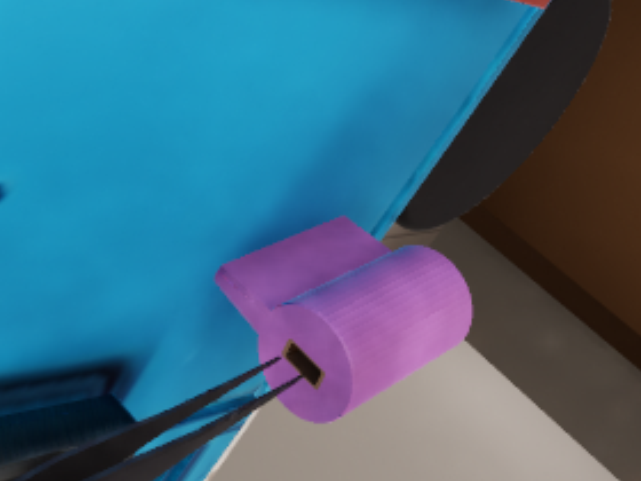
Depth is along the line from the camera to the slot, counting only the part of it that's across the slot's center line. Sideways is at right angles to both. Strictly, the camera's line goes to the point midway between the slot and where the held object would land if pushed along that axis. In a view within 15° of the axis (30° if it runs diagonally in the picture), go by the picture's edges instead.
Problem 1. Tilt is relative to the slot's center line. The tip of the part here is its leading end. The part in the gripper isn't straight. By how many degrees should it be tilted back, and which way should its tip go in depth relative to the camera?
5°, tip toward the camera
